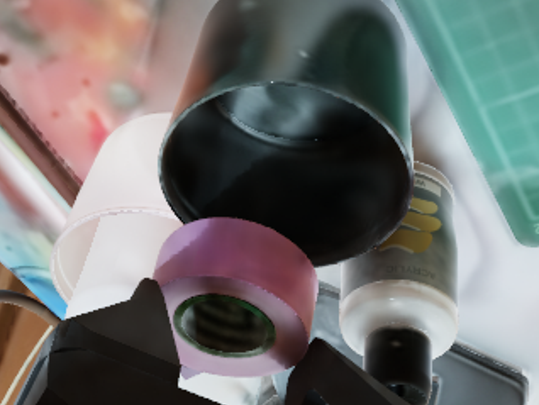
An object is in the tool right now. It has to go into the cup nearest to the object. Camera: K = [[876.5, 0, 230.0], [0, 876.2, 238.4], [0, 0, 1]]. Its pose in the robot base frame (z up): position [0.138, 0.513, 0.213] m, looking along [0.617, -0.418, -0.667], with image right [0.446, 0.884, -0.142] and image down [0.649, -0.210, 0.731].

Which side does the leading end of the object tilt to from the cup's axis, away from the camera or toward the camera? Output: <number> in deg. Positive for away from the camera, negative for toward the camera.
-1

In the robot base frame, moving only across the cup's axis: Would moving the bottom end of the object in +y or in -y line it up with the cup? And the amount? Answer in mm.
+y, 16 mm

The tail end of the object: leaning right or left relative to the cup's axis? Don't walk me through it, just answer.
Left

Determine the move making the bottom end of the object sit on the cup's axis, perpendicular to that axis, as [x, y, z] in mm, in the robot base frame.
[-11.1, 16.2, 0.0]

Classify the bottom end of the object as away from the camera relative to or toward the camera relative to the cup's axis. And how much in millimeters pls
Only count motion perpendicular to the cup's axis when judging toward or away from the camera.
Away, 18 mm

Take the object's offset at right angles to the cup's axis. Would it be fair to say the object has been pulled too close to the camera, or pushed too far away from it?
pushed

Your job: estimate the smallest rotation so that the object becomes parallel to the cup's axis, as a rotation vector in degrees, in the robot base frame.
[-2, 0, 0]

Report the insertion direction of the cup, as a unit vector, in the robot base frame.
[0.00, 0.00, -1.00]
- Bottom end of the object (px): [237, 273]
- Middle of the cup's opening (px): [283, 185]
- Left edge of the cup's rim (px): [161, 165]
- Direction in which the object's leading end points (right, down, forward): [0.17, -0.74, 0.66]
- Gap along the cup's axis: 16 mm
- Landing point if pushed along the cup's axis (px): [245, 227]
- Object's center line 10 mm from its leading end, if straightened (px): [231, 304]
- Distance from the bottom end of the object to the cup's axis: 20 mm
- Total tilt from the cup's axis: 2°
